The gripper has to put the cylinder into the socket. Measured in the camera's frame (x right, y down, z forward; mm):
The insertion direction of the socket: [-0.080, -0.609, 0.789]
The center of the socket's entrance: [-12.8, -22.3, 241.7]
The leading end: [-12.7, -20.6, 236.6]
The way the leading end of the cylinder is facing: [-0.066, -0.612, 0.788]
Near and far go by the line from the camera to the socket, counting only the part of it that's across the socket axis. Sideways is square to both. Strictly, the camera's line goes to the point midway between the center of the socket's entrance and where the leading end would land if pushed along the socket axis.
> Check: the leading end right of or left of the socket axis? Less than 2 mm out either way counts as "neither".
neither

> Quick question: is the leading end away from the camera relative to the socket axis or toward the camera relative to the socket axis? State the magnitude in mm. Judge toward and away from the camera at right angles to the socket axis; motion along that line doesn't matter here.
toward, 1.8 mm

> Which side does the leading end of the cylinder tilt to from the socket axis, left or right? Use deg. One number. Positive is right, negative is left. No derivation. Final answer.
1

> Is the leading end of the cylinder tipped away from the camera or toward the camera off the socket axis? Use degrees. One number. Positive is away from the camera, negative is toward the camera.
0
